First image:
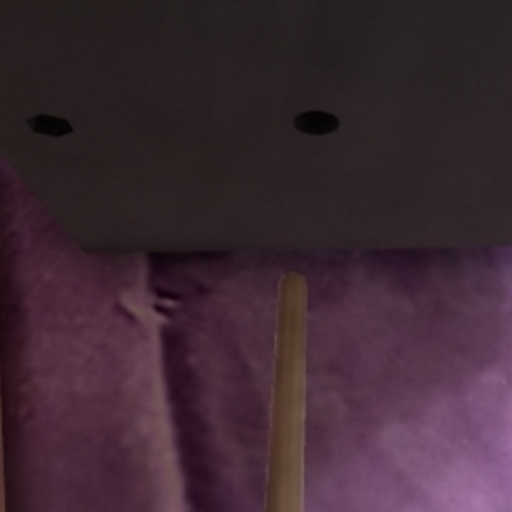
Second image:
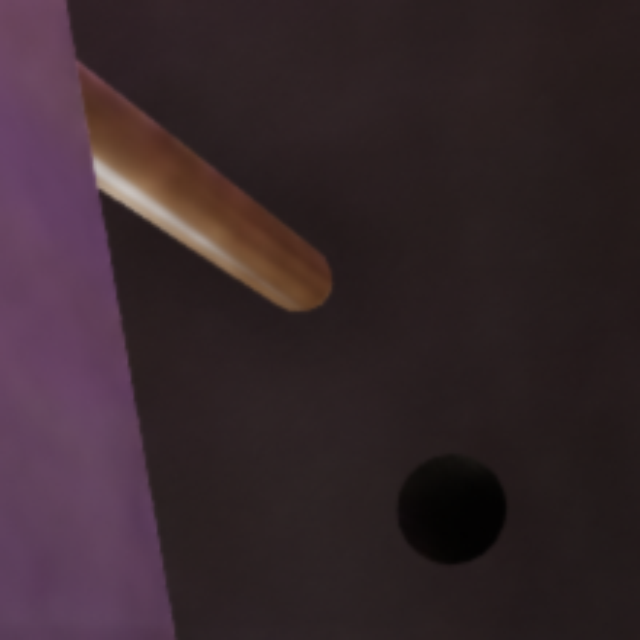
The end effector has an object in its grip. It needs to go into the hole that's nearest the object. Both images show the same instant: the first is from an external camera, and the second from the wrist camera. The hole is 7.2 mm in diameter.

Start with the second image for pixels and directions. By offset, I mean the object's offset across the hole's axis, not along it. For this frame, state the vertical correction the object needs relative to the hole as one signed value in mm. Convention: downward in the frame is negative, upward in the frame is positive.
-8.5 mm
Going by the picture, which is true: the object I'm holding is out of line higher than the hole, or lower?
higher
